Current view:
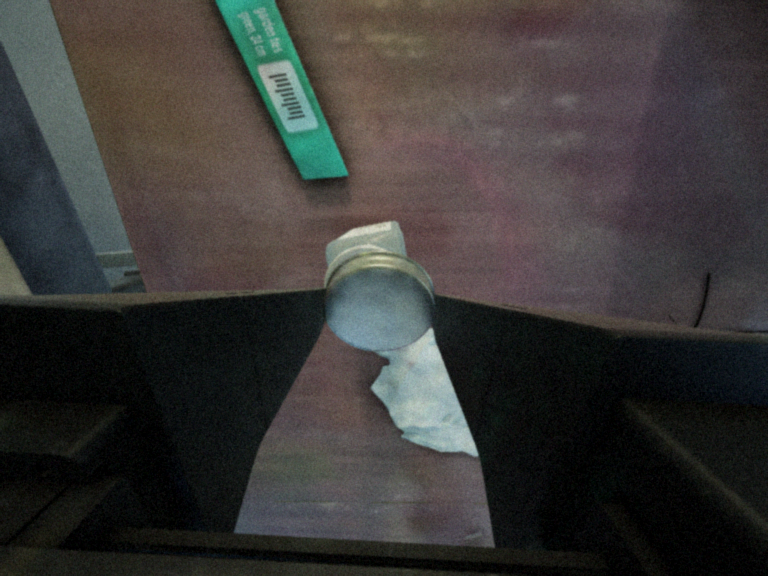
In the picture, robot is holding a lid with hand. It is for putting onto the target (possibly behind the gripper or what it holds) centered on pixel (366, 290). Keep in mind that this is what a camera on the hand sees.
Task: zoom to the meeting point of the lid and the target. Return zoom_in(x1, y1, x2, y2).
zoom_in(280, 150, 510, 380)
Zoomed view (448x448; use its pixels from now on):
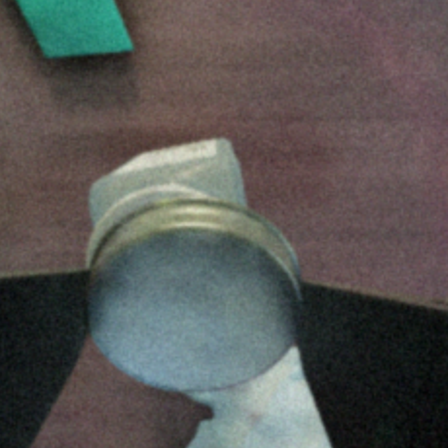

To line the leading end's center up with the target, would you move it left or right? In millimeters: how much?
left, 7 mm

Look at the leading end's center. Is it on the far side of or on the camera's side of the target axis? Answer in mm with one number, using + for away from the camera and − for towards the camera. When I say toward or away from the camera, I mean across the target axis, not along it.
-1

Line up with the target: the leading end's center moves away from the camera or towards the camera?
away

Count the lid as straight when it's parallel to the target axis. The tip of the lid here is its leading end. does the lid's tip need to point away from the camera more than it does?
yes

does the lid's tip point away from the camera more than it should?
no

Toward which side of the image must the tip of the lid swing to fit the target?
Right
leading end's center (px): [194, 288]
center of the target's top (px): [167, 274]
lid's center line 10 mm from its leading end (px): [193, 319]
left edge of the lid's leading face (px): [89, 272]
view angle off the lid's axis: 37.1°
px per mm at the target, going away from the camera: 4.1
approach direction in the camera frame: [0.02, -0.31, 0.95]
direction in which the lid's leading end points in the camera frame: [0.02, -0.57, 0.82]
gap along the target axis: 9 mm
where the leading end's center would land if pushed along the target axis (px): [196, 274]
